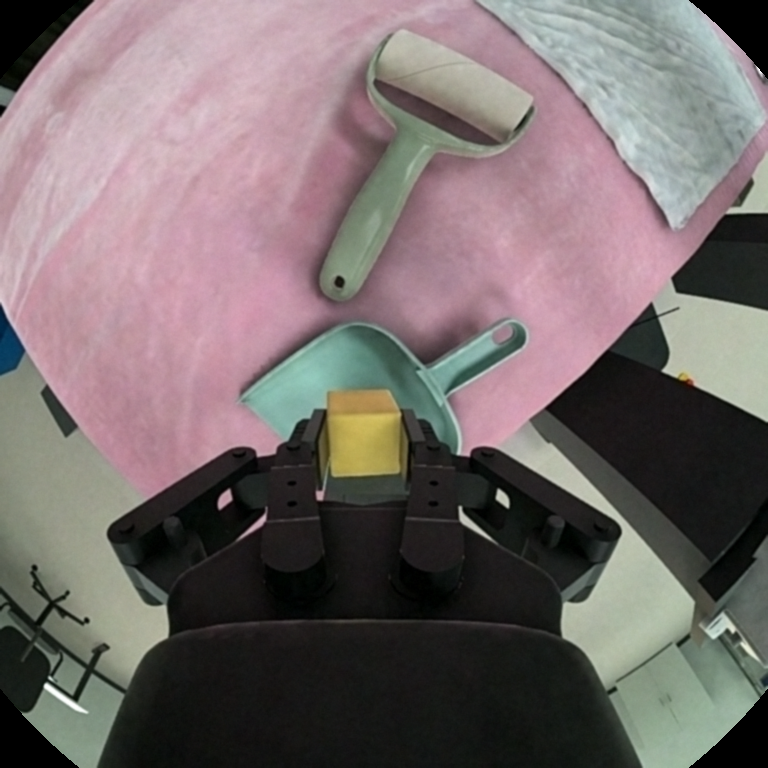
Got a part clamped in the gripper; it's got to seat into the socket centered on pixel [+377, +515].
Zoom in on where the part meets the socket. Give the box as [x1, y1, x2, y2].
[240, 360, 490, 610]
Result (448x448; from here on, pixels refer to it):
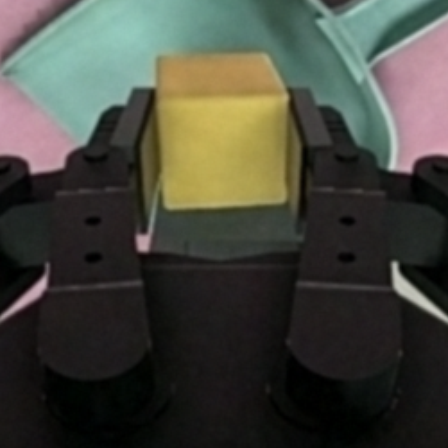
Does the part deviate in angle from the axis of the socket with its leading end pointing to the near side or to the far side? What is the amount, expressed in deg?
near side, 0.3 degrees
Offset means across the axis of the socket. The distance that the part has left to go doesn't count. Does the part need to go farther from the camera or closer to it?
Closer to the camera, by 21.0 mm.
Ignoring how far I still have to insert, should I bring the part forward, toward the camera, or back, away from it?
I should bring it forward.
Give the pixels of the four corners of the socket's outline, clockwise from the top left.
(184, 239), (303, 238), (320, 321), (178, 324)
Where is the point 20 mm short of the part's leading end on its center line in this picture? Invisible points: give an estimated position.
(219, 112)
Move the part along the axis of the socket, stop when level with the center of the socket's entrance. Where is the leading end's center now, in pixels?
(220, 233)
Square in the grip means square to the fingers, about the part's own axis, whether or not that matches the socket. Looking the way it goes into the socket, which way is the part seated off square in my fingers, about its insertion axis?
Counterclockwise
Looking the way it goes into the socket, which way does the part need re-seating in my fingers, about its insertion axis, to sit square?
Clockwise
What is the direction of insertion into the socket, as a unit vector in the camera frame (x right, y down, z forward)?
[-0.02, 0.95, 0.30]
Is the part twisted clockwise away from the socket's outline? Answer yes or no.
No
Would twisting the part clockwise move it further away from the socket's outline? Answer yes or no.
No
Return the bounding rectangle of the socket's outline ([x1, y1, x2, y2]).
[178, 238, 320, 324]
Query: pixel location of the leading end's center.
(219, 177)
